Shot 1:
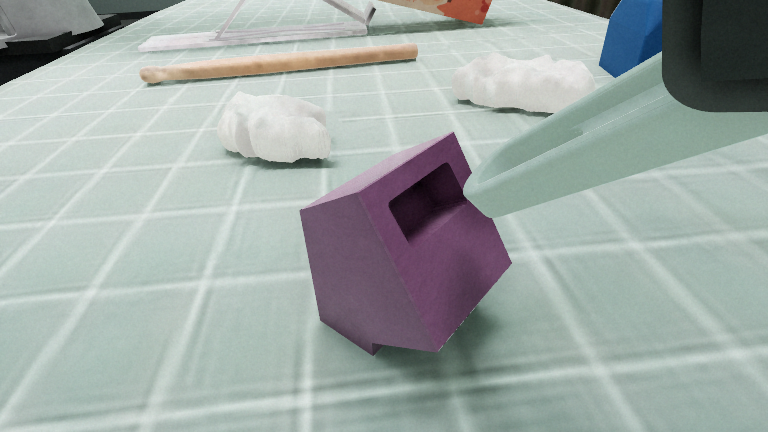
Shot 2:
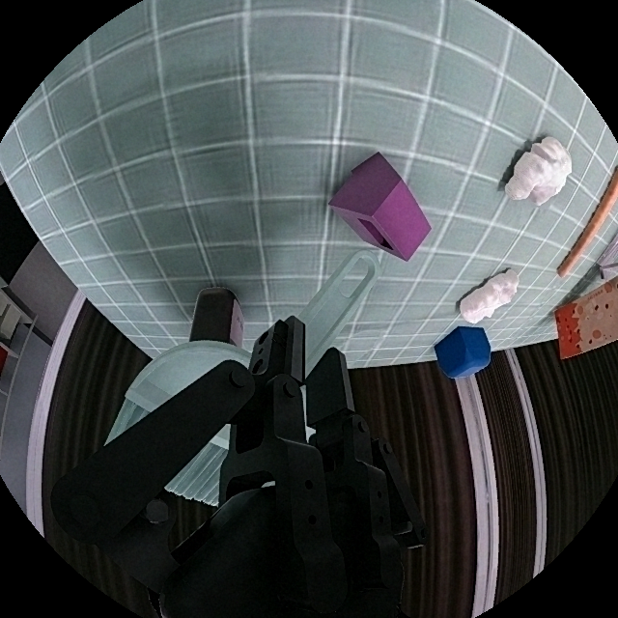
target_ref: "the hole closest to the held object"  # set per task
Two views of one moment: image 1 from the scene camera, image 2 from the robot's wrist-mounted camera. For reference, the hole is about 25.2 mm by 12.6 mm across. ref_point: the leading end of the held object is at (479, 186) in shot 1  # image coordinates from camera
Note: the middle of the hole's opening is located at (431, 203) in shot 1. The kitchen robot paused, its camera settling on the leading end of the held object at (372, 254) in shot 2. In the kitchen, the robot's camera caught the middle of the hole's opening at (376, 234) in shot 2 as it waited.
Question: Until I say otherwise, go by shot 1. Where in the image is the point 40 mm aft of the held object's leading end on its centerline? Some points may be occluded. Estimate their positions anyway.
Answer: (646, 112)
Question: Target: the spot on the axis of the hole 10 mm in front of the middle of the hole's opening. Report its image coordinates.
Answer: (463, 195)
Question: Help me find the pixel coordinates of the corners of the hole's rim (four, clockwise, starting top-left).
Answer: (386, 203), (448, 159), (468, 203), (411, 252)
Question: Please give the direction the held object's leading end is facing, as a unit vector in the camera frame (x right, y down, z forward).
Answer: [-0.45, 0.23, 0.87]
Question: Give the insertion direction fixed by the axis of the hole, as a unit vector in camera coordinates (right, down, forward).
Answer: [-0.63, 0.14, 0.76]
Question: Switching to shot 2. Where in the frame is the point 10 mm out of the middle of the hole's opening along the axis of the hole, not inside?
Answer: (365, 248)
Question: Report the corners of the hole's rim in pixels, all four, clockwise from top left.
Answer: (356, 217), (371, 222), (394, 251), (380, 244)
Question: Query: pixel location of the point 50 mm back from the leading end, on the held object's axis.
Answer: (316, 328)
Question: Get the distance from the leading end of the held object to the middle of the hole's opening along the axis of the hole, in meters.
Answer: 0.009 m
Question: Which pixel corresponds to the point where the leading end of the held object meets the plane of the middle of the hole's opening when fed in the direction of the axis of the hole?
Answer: (382, 242)
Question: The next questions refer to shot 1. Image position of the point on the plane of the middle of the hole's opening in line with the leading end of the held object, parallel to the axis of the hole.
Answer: (451, 193)
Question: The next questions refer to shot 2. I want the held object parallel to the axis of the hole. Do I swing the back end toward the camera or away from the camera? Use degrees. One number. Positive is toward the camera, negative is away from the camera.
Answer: -13
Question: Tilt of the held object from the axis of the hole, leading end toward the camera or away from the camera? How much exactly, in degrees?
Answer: Away, 13°
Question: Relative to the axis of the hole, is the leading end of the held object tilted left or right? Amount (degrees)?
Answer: Left, 1°
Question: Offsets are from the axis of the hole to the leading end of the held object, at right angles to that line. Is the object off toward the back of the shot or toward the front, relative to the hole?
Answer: Toward the back
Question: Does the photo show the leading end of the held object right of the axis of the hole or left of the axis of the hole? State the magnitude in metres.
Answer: Right, 0.005 m
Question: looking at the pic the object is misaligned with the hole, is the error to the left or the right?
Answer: to the right
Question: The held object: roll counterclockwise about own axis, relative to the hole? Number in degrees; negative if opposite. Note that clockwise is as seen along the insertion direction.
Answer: 14
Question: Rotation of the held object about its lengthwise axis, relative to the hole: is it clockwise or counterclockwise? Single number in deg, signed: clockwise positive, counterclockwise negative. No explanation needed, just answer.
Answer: -14
